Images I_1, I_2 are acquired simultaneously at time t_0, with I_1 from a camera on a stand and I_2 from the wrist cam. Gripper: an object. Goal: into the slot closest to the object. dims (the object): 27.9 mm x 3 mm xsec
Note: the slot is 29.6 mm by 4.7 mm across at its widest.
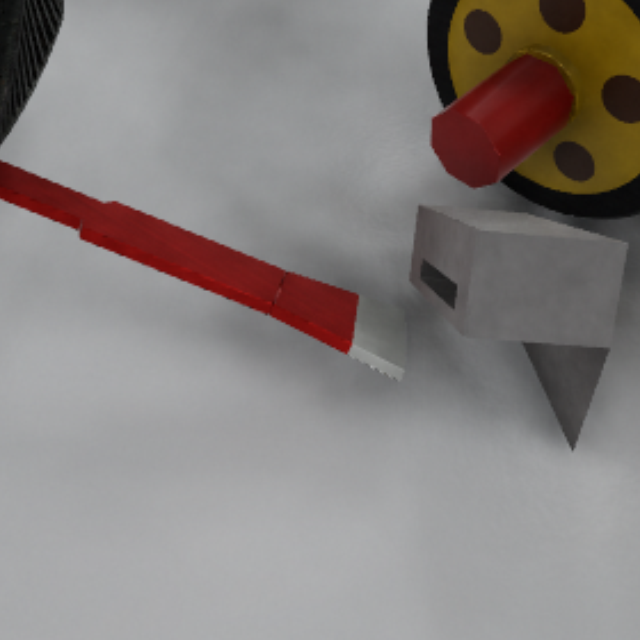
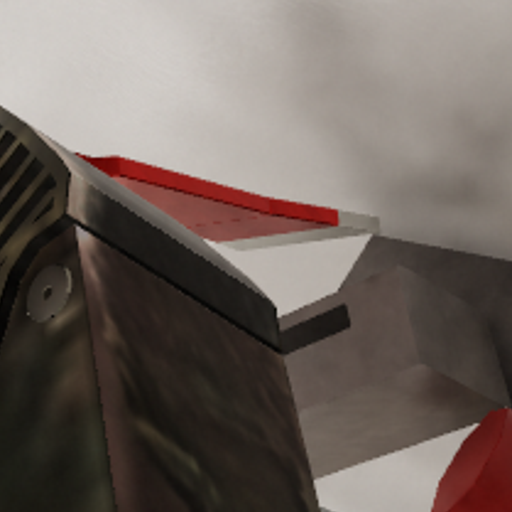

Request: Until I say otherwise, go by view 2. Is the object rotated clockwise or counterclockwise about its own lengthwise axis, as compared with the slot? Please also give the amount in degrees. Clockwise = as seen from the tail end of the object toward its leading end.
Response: Clockwise, 15 degrees

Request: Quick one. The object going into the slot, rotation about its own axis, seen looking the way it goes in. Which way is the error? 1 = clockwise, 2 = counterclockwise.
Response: 1

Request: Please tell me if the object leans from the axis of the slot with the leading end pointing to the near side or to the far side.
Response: Far side

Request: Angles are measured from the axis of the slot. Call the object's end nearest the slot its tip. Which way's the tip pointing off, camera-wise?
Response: Away from the camera.
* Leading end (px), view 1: (403, 342)
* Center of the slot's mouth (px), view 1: (436, 281)
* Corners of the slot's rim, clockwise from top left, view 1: (422, 257), (457, 285), (454, 310), (419, 278)
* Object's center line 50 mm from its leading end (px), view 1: (193, 257)
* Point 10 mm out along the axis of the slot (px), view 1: (388, 277)
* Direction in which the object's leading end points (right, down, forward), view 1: [0.92, 0.38, 0.04]
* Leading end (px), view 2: (306, 234)
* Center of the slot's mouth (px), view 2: (279, 344)
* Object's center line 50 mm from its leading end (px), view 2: (154, 196)
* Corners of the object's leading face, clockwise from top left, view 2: (237, 235), (379, 216), (381, 233), (239, 251)
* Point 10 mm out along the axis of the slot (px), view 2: (244, 326)
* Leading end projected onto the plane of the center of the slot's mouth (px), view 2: (316, 239)
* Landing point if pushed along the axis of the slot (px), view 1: (415, 343)
